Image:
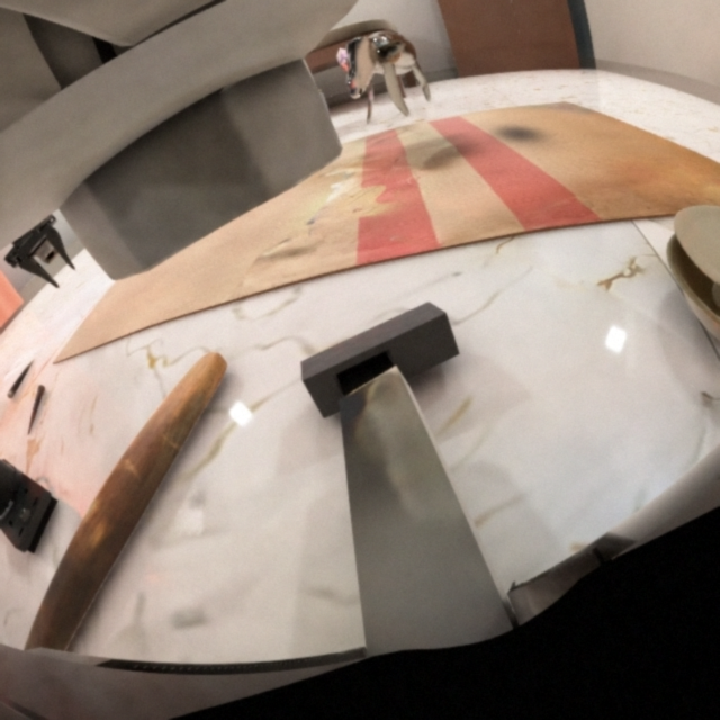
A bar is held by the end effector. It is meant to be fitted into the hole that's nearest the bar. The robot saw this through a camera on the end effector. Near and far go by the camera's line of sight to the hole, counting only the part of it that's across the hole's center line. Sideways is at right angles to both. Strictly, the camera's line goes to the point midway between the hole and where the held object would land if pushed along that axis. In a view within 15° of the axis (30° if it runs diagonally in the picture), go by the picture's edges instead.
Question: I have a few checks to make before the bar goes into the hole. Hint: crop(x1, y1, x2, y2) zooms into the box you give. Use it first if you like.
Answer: crop(270, 300, 570, 600)
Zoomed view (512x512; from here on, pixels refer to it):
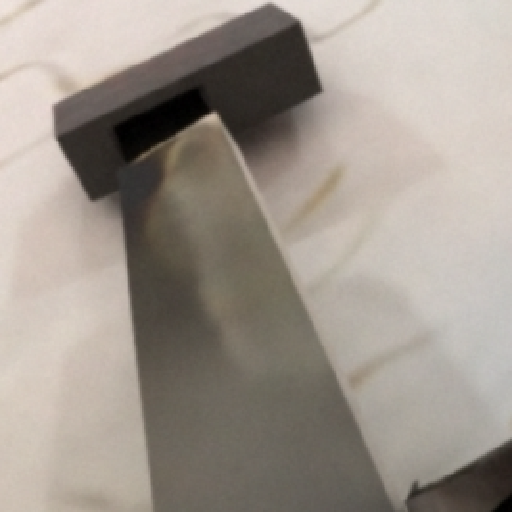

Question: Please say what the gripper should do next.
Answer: Swing the bar's back end 4 deg right, pivoting on its leading end. Twist it 9 deg clockwise, as seen from its back end. Move the bar 0.5 mm right. Then slide it straight in.

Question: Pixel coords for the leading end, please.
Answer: (177, 158)

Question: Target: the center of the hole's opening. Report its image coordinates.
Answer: (164, 125)

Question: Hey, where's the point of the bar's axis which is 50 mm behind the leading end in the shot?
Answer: (206, 259)

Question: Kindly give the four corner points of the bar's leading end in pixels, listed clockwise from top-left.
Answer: (116, 169), (214, 110), (238, 147), (143, 204)

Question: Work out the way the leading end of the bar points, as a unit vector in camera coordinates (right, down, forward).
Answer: [-0.10, -0.38, 0.92]

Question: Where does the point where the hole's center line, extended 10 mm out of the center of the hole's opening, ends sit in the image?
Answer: (170, 138)

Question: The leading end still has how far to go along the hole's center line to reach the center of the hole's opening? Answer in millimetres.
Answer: 23.9 mm

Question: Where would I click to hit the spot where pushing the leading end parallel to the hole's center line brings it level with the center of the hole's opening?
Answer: (162, 126)
